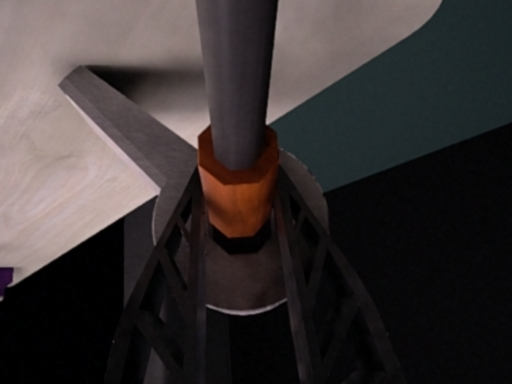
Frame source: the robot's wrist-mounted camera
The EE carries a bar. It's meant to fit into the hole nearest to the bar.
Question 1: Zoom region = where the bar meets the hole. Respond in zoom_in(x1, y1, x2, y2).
zoom_in(160, 110, 380, 330)
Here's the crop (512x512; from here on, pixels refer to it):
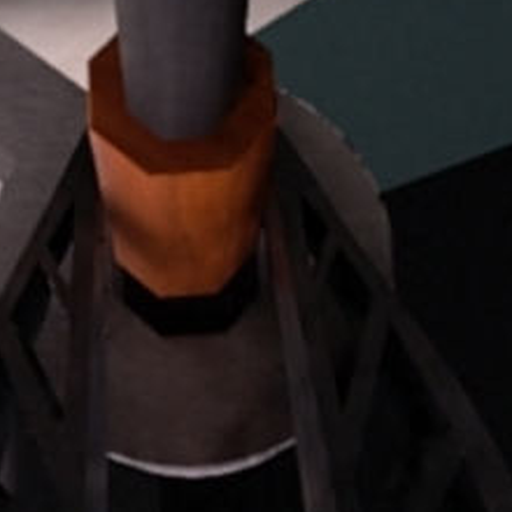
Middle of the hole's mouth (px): (188, 257)
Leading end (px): (183, 230)
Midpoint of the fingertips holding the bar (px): (180, 126)
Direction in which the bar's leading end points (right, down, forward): [-0.03, 0.37, 0.93]
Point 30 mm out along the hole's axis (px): (183, 191)
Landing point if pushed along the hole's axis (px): (183, 232)
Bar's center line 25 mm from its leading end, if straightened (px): (177, 171)
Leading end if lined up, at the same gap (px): (188, 255)

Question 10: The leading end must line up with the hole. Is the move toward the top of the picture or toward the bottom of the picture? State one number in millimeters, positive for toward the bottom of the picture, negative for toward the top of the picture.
3

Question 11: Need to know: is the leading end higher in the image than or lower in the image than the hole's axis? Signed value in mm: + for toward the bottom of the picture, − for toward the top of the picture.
-3

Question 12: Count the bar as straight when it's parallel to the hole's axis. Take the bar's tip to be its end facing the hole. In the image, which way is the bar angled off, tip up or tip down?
Tip down

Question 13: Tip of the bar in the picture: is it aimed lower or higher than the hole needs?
lower

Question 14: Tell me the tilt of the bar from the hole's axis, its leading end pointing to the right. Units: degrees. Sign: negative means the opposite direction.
-1

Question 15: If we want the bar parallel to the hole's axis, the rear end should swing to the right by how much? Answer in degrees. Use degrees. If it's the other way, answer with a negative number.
-1
